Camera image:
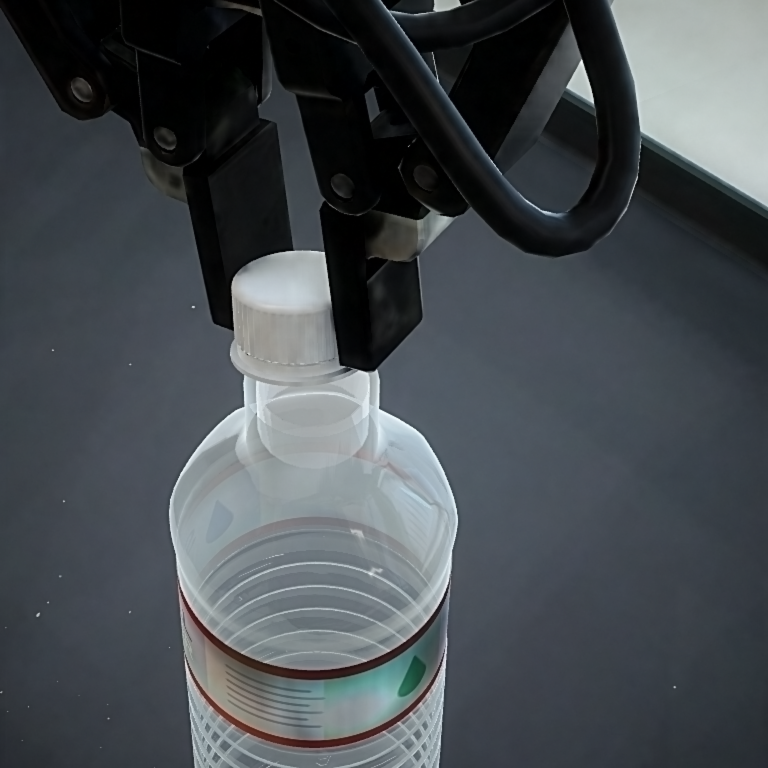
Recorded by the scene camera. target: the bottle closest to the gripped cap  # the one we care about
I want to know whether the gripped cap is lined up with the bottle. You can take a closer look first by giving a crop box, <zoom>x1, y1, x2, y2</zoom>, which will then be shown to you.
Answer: <zoom>210, 240, 430, 460</zoom>
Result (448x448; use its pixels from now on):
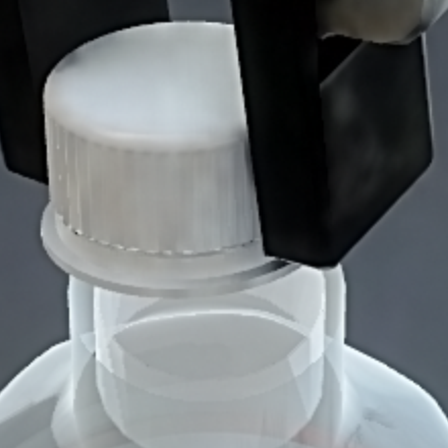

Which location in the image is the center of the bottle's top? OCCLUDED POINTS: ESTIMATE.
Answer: (210, 288)

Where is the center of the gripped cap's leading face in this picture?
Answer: (186, 232)

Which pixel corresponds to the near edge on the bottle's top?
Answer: (210, 381)

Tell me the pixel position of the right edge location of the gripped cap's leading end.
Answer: (331, 227)

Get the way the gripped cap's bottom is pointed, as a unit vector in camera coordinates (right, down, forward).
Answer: [0.03, 0.87, 0.49]

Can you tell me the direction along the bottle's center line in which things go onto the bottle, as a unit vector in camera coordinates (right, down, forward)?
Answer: [-0.03, 0.62, 0.78]

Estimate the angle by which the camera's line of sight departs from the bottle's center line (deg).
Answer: 38.5 degrees

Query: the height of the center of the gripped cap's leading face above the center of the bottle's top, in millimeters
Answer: 6.5 mm

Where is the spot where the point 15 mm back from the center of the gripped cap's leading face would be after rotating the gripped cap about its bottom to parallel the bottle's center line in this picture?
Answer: (186, 129)

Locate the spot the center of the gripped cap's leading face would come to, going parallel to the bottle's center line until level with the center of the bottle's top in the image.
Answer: (186, 275)

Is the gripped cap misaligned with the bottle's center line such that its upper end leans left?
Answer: Yes

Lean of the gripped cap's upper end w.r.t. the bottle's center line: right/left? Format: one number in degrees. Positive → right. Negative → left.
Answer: -2.4

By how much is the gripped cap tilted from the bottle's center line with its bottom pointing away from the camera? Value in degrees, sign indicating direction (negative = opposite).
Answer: -22.2

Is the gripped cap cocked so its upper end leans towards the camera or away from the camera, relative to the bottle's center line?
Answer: Away

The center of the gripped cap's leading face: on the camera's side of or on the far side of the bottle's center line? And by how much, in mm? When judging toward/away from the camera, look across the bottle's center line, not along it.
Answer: Far side, 1.7 mm

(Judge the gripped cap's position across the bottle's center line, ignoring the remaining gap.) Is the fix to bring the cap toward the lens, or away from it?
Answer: Toward the lens, 1.7 mm.
